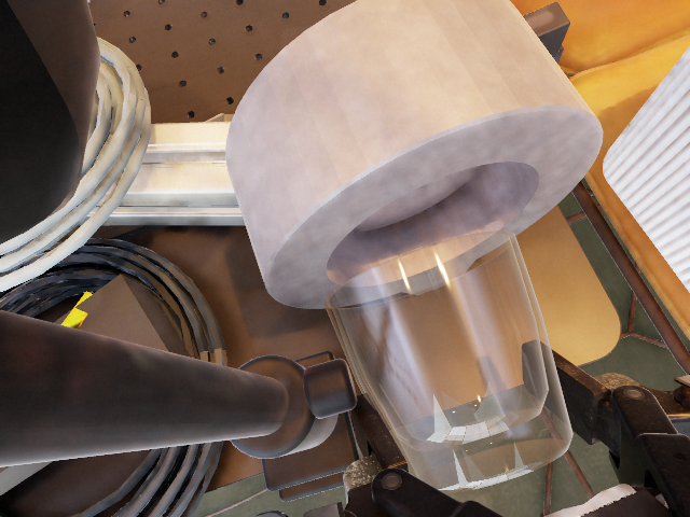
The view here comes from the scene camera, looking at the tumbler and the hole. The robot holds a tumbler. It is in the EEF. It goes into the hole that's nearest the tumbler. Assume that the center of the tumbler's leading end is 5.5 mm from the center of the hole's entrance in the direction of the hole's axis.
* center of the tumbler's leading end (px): (418, 275)
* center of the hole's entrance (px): (431, 234)
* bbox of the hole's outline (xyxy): [326, 161, 539, 286]
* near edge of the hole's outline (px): (414, 189)
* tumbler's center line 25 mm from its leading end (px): (441, 336)
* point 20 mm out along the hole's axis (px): (456, 285)
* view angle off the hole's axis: 71°
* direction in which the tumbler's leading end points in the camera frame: [-0.30, -0.91, 0.28]
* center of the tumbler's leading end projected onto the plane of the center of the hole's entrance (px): (412, 262)
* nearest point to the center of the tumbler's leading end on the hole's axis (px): (438, 248)
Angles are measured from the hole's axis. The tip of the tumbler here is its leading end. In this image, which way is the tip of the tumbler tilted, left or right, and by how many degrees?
Right, 5 degrees
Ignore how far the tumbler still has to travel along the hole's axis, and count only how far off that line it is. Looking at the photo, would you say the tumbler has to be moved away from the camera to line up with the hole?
No
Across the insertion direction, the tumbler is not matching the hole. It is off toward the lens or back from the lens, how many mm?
Back from the lens, 20.5 mm.
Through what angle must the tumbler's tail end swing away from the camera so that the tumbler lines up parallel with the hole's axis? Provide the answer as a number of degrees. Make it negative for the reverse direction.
-4
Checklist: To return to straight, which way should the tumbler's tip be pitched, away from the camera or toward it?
The tip should be pitched 4° away from the camera.
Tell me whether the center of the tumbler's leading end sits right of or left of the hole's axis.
left
